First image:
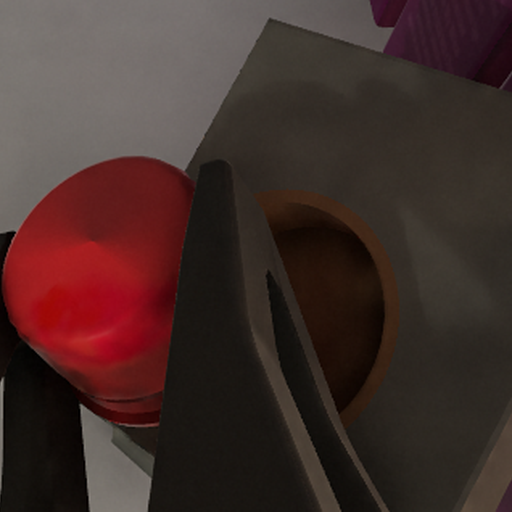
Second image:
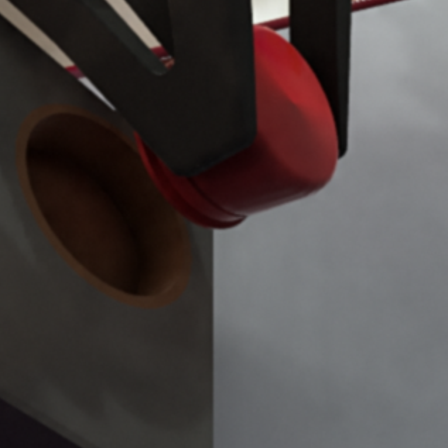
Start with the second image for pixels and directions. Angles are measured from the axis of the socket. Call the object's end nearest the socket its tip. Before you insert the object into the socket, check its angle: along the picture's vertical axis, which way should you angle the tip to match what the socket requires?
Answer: Down
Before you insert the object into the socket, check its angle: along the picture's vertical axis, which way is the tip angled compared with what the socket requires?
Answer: Up
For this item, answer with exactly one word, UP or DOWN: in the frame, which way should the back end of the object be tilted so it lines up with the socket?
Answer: UP
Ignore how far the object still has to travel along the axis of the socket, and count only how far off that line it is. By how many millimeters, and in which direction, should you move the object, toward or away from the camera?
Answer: 8.2 mm toward the camera
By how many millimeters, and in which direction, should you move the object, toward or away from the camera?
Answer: 8.2 mm toward the camera
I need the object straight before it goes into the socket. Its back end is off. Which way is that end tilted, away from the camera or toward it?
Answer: Toward the camera.
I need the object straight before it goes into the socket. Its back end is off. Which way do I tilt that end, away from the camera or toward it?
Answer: Away from the camera.
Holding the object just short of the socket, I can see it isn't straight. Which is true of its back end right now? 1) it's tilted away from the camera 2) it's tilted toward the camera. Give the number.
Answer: 2
